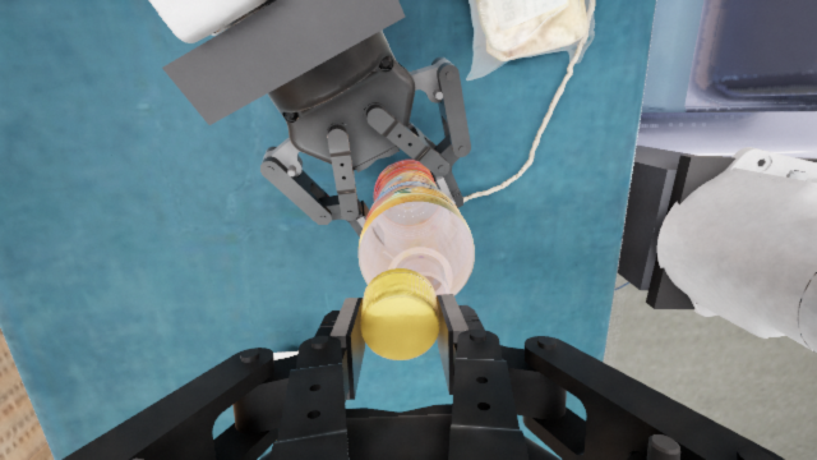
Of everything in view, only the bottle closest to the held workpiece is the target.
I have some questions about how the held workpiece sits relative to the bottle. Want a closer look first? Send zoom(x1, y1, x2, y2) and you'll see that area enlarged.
zoom(280, 200, 480, 400)
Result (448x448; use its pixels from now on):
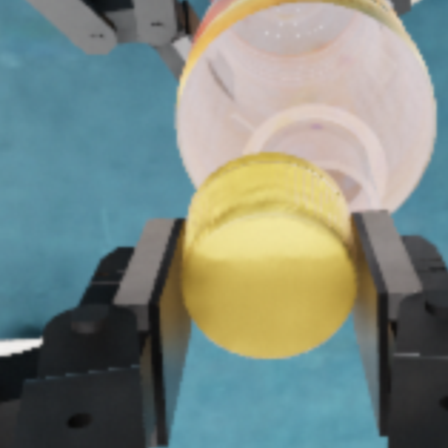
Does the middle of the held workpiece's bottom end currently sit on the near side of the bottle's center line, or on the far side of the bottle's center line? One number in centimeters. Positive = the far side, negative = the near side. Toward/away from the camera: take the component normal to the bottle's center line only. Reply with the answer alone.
-0.3
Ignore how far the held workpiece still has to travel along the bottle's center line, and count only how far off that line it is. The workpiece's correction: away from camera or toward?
Away from the camera.
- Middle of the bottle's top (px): (318, 219)
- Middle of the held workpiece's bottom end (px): (268, 226)
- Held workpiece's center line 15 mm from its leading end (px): (269, 270)
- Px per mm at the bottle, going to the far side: 4.6
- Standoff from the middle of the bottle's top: 0.7 cm
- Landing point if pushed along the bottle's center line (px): (268, 208)
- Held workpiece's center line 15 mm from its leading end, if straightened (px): (268, 269)
